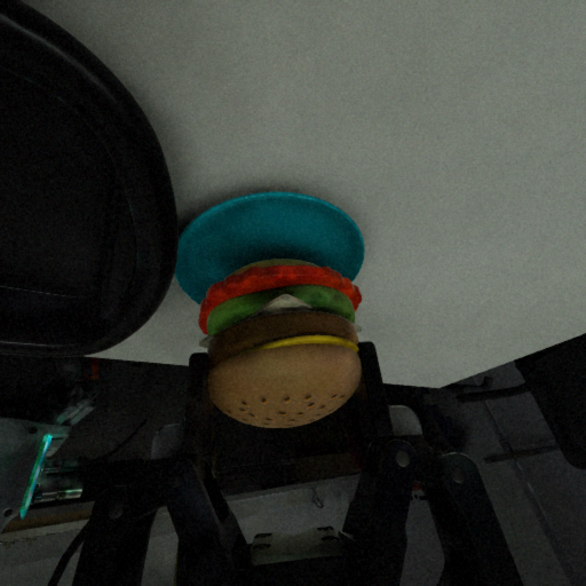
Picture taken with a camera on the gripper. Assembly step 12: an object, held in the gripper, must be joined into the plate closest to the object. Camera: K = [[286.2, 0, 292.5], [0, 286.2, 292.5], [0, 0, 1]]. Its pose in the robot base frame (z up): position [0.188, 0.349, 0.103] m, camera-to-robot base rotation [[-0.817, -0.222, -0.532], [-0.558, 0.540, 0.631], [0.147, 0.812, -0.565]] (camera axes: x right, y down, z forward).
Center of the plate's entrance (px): [272, 272]
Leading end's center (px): [273, 292]
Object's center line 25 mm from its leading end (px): [278, 335]
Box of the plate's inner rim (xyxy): [176, 198, 358, 318]
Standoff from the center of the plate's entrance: 8 mm
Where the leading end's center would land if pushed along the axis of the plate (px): [271, 280]
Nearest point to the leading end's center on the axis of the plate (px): [273, 284]
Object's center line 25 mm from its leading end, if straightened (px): [278, 333]

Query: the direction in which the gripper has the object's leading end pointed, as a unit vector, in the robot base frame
[0.04, -0.08, -1.00]

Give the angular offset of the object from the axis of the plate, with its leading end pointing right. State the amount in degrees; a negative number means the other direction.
1

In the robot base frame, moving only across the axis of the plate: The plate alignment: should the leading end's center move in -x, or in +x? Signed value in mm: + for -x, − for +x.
-3

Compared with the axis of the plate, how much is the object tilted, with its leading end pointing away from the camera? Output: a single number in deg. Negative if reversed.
-5

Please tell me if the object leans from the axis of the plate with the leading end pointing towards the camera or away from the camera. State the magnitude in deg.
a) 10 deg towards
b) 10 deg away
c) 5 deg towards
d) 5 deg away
c

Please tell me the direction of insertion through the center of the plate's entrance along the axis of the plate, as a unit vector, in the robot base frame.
[0.00, 0.00, -1.00]

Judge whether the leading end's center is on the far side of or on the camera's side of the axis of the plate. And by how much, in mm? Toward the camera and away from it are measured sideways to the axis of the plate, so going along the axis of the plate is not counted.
6 mm to the far side

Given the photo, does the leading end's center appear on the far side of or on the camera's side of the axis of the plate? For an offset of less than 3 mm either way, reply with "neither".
Far side

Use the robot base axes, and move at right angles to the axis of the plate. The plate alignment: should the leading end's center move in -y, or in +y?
-y
